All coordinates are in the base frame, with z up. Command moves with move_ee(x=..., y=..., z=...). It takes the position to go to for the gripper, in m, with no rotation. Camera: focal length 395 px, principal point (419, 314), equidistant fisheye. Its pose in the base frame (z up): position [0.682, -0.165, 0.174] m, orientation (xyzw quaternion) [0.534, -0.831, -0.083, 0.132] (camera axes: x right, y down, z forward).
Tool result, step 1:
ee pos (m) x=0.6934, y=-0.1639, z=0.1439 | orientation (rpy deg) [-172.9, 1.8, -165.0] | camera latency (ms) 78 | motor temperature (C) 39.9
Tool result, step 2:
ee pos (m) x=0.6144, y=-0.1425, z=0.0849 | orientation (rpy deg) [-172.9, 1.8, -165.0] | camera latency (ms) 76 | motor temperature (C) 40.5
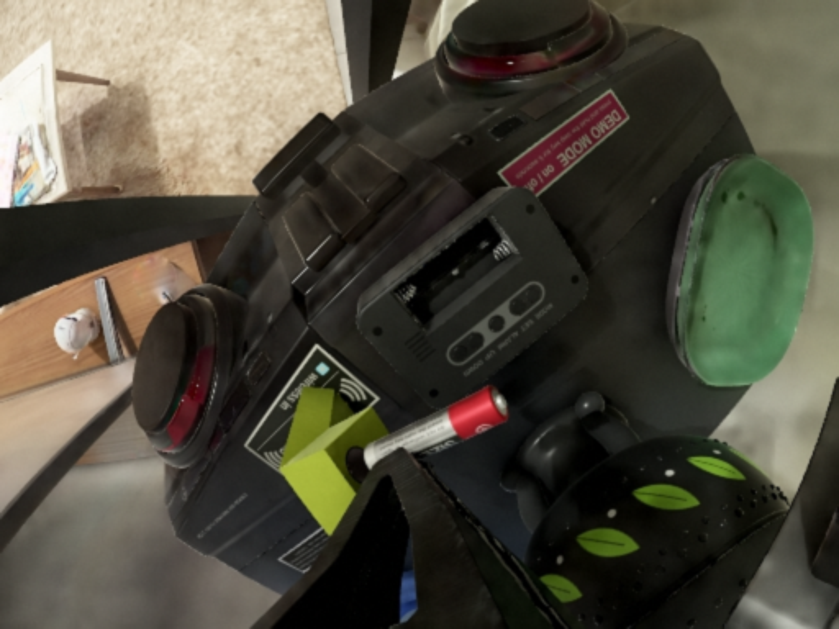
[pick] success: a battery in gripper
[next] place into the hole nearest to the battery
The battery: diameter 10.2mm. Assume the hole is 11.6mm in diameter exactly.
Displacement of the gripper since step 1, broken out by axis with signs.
x=-0.0790, y=0.0214, z=-0.0590
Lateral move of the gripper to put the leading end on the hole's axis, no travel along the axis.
move_ee(x=0.6129, y=-0.1437, z=0.0827)
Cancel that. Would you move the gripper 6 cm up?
move_ee(x=0.6144, y=-0.1425, z=0.1449)
